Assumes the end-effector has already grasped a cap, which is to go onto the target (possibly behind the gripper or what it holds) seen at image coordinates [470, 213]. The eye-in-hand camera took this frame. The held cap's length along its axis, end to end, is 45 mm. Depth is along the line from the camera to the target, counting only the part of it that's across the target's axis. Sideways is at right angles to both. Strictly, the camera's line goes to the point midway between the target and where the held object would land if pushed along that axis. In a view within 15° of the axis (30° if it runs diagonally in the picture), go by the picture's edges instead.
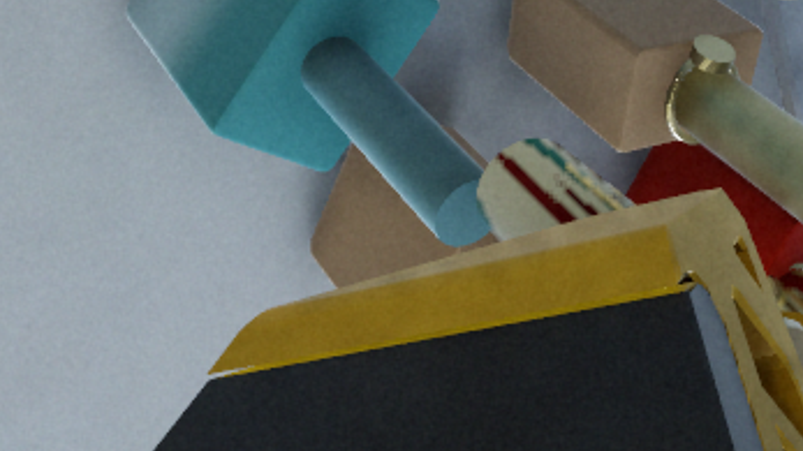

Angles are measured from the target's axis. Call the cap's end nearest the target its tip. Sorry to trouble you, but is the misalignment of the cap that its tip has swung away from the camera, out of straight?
Yes
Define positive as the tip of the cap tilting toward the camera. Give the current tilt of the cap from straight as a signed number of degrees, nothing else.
-12
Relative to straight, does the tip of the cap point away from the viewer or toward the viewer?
away
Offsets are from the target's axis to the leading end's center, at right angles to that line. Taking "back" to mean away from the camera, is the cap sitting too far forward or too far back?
too far forward
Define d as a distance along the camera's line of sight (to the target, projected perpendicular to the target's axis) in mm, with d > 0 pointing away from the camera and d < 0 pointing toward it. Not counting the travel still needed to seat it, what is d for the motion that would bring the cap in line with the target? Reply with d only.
1.9
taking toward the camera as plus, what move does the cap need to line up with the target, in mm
-1.9 mm
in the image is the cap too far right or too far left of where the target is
too far right
